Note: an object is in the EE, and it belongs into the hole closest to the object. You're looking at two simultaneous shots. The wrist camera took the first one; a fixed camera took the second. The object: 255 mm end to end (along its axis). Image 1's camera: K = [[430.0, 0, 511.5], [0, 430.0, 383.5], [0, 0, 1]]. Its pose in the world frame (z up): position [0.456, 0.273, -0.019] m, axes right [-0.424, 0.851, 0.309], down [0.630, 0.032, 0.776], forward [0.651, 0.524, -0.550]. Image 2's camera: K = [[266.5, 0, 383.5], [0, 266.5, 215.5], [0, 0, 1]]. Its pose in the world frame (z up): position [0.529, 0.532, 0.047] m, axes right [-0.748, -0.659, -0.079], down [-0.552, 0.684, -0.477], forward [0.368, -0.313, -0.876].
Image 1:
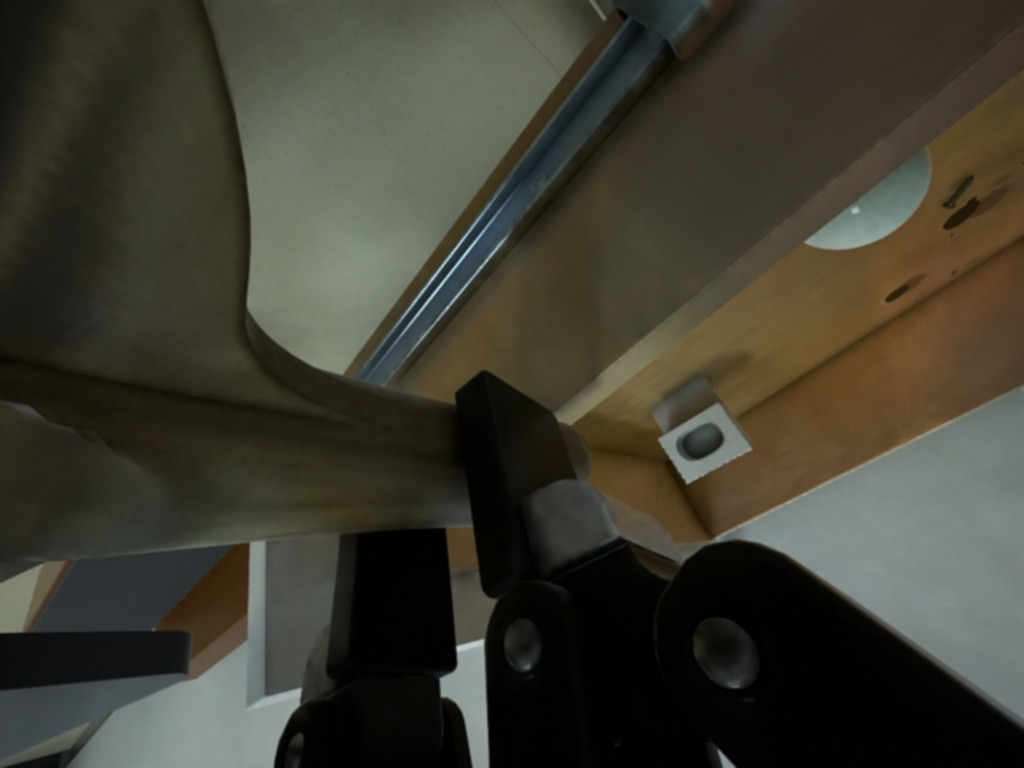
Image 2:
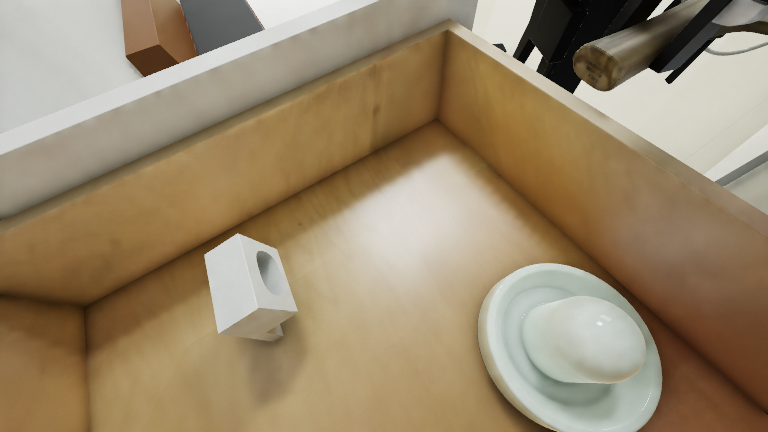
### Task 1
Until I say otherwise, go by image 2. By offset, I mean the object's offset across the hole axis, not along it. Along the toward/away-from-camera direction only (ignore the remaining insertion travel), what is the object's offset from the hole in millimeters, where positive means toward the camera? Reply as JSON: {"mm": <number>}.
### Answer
{"mm": 2.9}
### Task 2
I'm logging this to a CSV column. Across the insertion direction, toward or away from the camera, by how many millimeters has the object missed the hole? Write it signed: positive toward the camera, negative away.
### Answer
2.9
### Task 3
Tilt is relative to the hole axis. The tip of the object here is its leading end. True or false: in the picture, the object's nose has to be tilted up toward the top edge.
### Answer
False
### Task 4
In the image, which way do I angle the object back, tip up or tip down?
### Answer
Tip down
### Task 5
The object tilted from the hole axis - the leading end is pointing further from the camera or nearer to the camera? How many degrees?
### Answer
Nearer, 3 deg
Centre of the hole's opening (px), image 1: (699, 441)
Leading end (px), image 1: (537, 474)
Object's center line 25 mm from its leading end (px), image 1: (481, 470)
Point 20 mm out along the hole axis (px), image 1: (693, 442)
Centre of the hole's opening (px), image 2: (270, 272)
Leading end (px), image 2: (592, 69)
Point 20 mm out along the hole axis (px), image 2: (296, 256)
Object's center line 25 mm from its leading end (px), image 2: (630, 51)
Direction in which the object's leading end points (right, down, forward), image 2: [-0.90, 0.43, -0.02]
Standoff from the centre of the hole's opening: 234.1 mm
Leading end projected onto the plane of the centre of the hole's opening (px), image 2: (269, 275)
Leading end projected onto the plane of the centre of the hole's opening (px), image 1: (703, 442)
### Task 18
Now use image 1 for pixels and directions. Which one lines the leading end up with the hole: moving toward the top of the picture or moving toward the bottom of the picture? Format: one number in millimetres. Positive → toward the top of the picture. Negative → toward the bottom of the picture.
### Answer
0.5
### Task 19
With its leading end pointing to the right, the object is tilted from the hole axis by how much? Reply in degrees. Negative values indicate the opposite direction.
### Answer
-1
